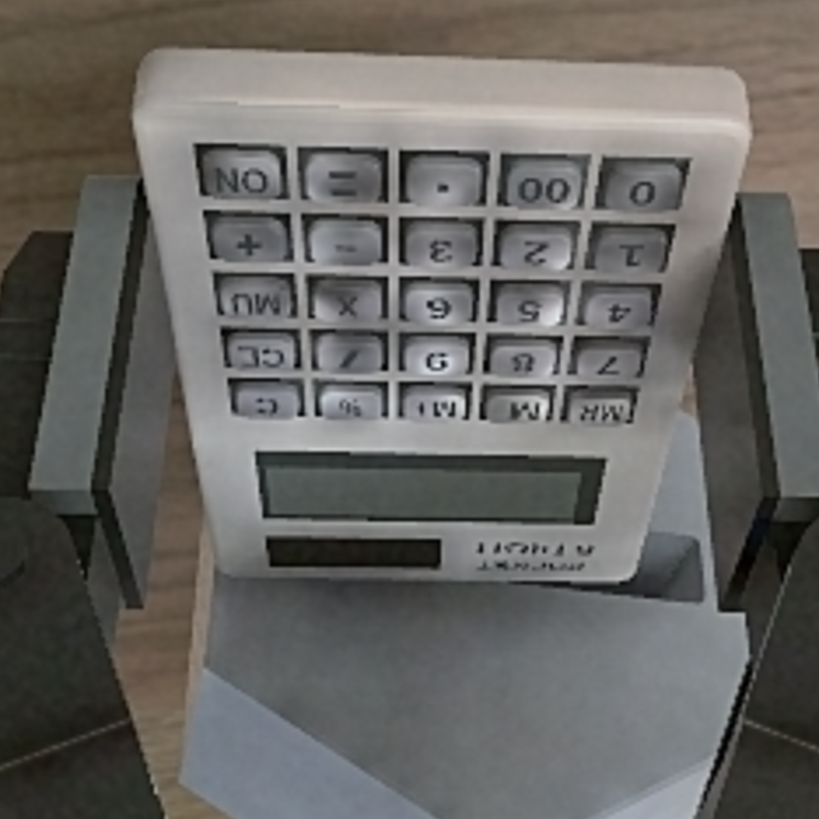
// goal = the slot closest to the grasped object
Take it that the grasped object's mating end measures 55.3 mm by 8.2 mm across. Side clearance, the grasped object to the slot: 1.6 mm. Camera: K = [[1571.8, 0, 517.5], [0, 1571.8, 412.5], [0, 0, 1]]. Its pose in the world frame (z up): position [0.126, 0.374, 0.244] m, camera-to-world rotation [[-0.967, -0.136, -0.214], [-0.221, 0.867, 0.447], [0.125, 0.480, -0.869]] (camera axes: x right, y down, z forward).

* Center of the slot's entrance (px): (506, 546)
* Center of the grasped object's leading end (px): (427, 556)
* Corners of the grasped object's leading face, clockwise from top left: (223, 527), (628, 534), (631, 585), (218, 579)
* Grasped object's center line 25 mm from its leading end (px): (431, 456)
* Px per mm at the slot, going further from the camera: 5.9
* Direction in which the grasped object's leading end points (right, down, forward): [-0.07, 0.56, 0.83]
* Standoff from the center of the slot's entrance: 5 mm
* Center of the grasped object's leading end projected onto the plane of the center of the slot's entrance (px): (419, 575)
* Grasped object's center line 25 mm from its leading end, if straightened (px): (470, 450)
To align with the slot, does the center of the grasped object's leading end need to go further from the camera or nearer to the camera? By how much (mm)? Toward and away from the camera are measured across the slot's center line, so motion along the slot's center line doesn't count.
10 mm further
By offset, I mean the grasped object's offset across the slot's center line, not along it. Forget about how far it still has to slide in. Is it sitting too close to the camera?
Yes
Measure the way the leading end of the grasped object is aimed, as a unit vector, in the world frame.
[-0.19, 0.87, -0.46]
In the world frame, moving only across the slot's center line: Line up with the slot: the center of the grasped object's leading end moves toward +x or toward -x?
-x
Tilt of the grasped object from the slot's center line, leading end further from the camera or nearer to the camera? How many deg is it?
7° further
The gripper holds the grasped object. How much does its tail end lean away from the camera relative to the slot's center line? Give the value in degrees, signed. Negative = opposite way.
-7
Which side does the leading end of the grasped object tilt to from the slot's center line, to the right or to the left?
Right
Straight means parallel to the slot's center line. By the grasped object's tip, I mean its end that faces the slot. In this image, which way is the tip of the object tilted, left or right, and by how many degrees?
Right, 9 degrees
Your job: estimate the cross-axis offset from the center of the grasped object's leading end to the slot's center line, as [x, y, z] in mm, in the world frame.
[-12.2, -2.6, -5.7]
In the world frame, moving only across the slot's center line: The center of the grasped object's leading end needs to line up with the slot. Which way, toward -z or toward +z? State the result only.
-z
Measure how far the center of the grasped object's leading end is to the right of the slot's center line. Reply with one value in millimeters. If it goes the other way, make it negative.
-9
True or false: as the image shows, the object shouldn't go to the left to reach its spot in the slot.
True
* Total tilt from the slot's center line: 11°
